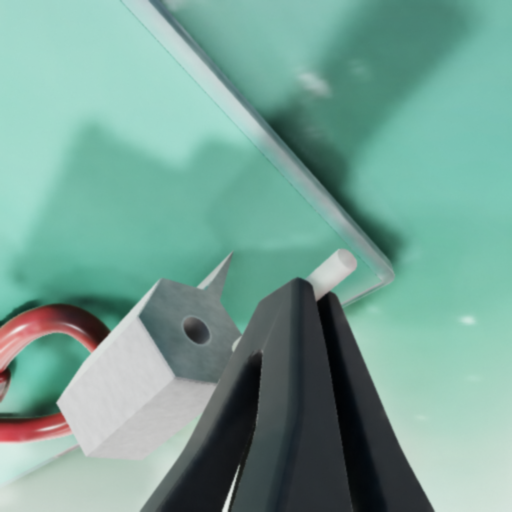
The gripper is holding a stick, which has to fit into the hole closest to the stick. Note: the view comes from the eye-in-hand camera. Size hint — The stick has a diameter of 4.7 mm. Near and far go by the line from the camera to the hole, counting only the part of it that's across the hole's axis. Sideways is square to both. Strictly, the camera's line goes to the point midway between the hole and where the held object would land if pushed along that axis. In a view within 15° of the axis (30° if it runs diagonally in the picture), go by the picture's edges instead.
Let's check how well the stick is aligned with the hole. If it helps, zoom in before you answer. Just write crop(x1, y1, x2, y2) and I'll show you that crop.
crop(140, 250, 320, 430)
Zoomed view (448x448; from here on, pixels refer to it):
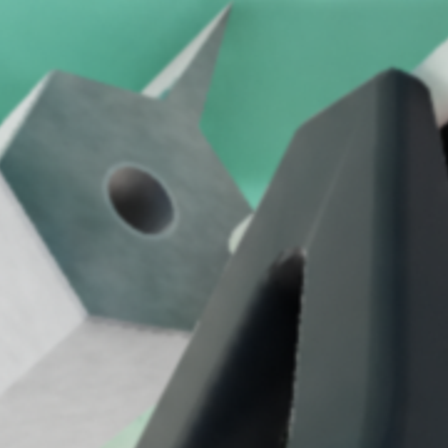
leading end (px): [250, 251]
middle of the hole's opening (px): [141, 200]
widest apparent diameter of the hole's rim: 79 px
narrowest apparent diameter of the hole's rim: 52 px
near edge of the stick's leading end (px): [235, 265]
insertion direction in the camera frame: [-0.61, 0.59, 0.52]
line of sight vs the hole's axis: 49 degrees
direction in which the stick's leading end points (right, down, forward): [-0.53, 0.55, 0.64]
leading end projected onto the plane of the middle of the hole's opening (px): [186, 305]
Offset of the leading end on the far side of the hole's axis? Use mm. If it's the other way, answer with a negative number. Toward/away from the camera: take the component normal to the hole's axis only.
-4.9
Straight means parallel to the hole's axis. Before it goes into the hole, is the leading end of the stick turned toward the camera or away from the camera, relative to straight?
away
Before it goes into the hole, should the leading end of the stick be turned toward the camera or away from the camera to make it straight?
toward
